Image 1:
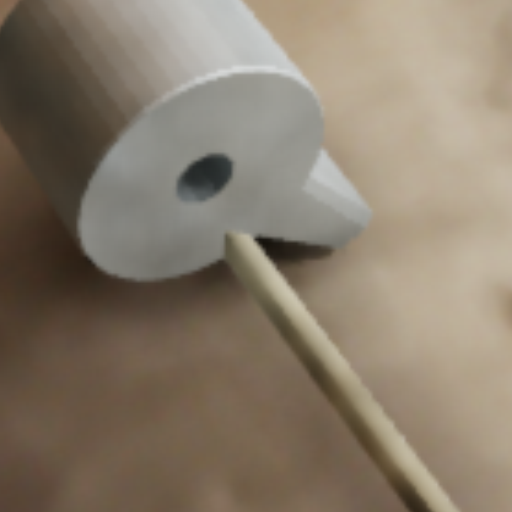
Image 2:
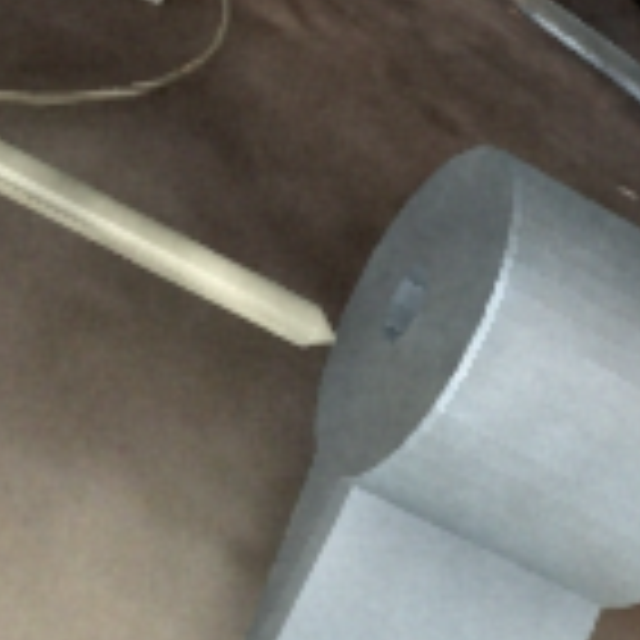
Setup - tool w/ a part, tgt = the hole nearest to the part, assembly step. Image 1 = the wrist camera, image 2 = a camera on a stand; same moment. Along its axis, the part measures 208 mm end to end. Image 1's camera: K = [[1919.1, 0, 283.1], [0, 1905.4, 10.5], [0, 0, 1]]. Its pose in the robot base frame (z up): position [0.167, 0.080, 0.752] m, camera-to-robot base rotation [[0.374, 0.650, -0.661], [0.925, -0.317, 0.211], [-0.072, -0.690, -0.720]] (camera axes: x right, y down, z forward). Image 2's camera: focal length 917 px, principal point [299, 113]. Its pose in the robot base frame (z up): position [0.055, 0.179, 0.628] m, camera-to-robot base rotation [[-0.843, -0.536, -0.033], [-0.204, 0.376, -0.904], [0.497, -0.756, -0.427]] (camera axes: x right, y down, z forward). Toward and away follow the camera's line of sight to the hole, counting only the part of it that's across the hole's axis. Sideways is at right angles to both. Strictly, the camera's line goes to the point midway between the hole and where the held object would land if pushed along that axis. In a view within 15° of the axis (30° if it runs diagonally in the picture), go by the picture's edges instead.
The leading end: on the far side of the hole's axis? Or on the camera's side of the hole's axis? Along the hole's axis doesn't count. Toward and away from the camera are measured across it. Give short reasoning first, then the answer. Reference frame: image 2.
Image 2: leading end at [337, 341], hole at [405, 302]
Image 1: leading end at [225, 230], hole at [204, 178]
Let g be the gap along the axis, d the offset away from image 2's camera, and s the offset downward in image 2
s ≈ 5.6 mm
In image 2 it looks 3.8 mm out along the axis: 0.94 g + 0.34 d - 0.01 s = 3.8
In image 1 it looks -1.5 mm across the axis (right is positive): -0.95 d + 0.32 s = -1.5
Solving: g = 2.8 mm, d = 3.5 mm
Answer: Far side
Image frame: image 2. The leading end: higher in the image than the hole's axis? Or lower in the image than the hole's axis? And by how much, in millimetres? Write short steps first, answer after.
Leading end at [337, 341], hole at [405, 302]
Gap along the axis ≈ 2.8 mm
Pushed straight in, it lands at [365, 355]
Its miss has a component of 65.0 px down in the image
Scale that way ≈ 11.53 px/mm
Offset = 65.0 / 11.53 = 5.6 mm
Answer: Lower, 5.6 mm
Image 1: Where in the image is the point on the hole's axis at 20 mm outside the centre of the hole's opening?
[295, 304]
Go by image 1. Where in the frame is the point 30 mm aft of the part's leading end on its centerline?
[367, 423]
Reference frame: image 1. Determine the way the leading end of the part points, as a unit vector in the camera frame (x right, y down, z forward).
[-0.51, -0.59, 0.63]
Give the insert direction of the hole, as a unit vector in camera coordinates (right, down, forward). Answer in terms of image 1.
[-0.50, -0.60, 0.63]
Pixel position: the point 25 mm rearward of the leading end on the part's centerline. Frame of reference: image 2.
[84, 210]
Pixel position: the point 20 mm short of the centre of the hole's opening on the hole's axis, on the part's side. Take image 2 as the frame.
[202, 195]
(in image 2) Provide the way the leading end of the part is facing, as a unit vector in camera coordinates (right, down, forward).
[0.86, 0.48, 0.17]
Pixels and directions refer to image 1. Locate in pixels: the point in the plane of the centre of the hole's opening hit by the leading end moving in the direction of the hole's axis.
[213, 213]
